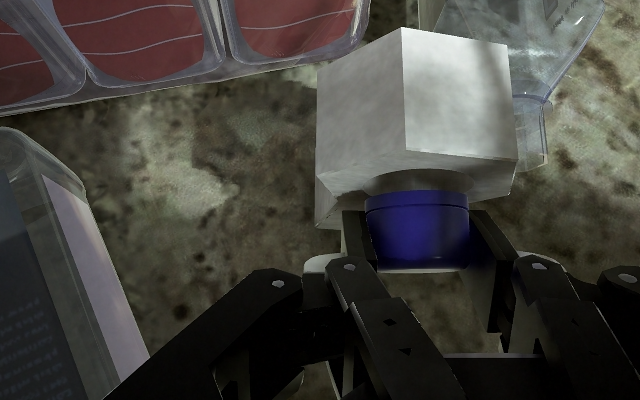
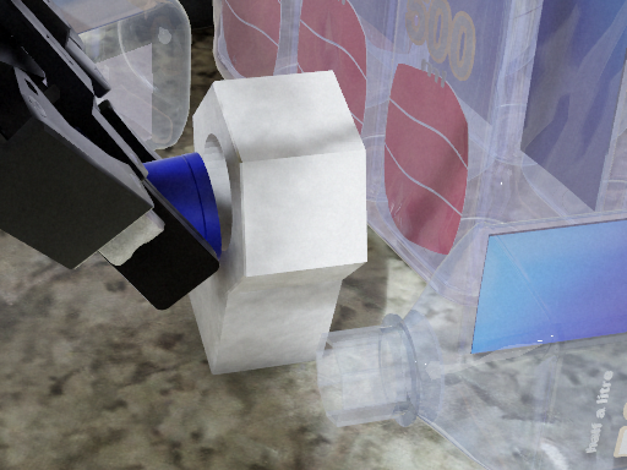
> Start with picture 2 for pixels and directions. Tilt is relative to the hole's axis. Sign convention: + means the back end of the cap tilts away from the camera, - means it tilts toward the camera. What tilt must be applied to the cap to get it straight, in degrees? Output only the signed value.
-2

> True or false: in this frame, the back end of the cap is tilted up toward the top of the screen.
False

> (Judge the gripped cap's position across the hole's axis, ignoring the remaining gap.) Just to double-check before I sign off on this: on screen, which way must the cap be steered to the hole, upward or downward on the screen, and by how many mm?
Upward, 3.7 mm

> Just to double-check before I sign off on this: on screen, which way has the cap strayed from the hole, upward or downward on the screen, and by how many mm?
Downward, 3.7 mm

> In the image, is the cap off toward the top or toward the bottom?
Bottom

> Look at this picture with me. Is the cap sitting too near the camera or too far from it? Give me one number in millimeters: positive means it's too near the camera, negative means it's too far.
-2.4 mm

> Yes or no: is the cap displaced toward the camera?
No

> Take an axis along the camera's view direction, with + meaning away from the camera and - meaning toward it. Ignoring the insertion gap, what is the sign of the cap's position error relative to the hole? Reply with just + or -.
+
